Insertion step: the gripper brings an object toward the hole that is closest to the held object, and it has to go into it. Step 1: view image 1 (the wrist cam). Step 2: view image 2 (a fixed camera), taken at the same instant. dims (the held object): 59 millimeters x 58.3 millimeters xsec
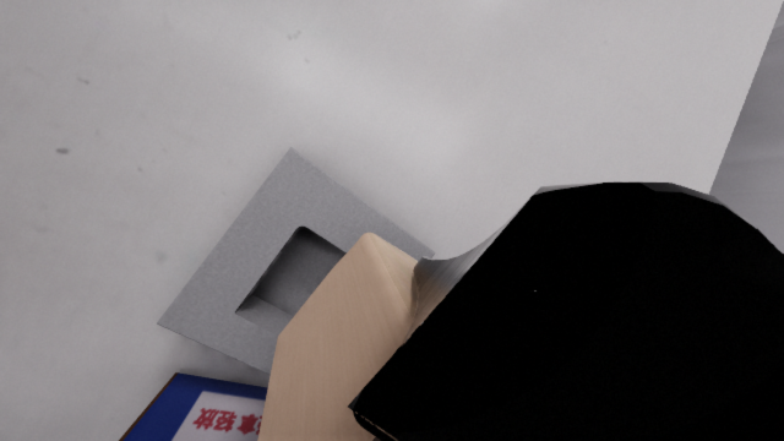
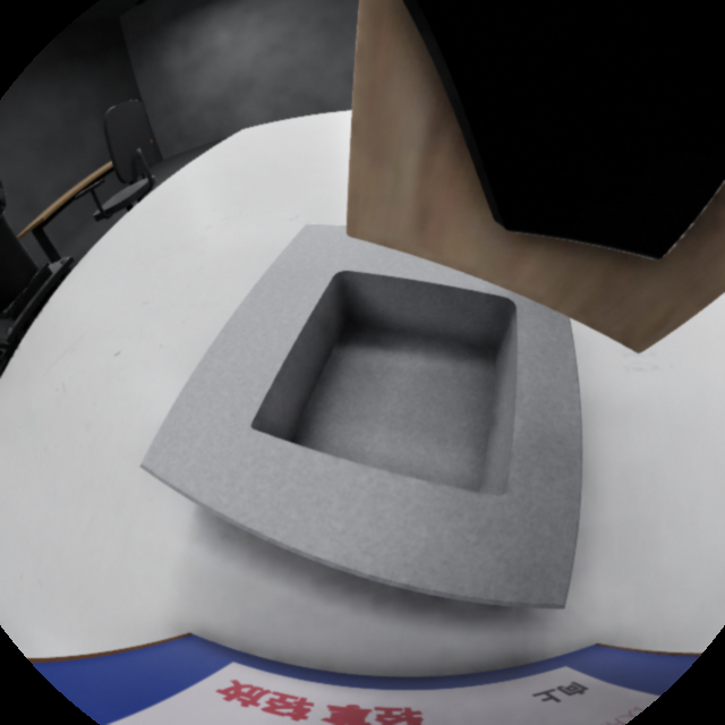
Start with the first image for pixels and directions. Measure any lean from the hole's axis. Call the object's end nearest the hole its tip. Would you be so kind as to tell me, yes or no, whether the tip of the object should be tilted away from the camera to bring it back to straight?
Yes

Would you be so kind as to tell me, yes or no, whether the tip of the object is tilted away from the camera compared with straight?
No

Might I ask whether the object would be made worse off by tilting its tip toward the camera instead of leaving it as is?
Yes

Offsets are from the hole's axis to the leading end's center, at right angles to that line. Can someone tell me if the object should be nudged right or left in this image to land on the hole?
It should be nudged left.

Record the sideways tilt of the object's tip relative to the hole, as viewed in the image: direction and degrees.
Left, 4°

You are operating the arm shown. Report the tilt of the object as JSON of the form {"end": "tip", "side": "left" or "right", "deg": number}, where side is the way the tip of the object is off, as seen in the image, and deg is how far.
{"end": "tip", "side": "left", "deg": 4}

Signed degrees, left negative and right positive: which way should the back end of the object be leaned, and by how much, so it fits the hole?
-4°

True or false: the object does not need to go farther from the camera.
False

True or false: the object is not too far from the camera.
True
